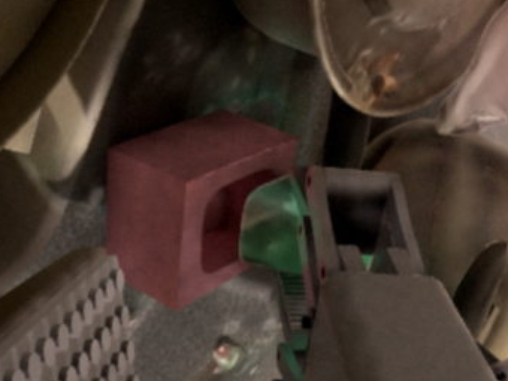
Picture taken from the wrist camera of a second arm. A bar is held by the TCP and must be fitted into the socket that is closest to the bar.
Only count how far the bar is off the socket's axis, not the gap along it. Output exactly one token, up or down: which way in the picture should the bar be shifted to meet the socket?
down
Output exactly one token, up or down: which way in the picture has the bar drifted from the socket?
up
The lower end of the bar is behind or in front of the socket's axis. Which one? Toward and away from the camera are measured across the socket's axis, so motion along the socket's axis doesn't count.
behind
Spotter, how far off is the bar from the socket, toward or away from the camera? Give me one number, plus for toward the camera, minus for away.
-16.0 mm
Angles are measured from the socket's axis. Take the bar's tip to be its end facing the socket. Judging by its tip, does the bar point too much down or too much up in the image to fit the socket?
up
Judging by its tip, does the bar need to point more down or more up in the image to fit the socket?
down
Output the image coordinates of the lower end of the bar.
(274, 216)
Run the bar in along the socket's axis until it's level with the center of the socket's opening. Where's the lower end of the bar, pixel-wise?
(263, 211)
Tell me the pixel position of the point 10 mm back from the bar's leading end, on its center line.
(290, 225)
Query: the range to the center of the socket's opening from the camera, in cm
34.9 cm
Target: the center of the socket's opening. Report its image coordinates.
(238, 221)
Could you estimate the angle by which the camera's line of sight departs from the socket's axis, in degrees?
59
